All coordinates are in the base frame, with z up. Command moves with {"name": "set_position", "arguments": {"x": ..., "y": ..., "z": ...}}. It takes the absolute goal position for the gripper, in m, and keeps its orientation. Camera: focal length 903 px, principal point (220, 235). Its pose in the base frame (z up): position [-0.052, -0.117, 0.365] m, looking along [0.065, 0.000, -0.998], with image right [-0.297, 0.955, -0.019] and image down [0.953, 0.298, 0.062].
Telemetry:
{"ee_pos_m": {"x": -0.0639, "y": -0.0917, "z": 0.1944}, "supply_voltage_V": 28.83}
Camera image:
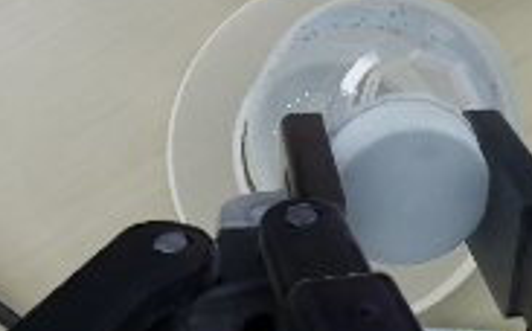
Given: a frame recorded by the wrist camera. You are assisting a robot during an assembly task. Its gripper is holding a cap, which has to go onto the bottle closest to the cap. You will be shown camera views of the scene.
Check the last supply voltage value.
28.83 V

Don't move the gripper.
{"name": "set_position", "arguments": {"x": -0.0639, "y": -0.0917, "z": 0.1944}}

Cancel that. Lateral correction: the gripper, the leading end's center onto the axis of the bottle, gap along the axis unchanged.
{"name": "set_position", "arguments": {"x": -0.0762, "y": -0.0882, "z": 0.1944}}
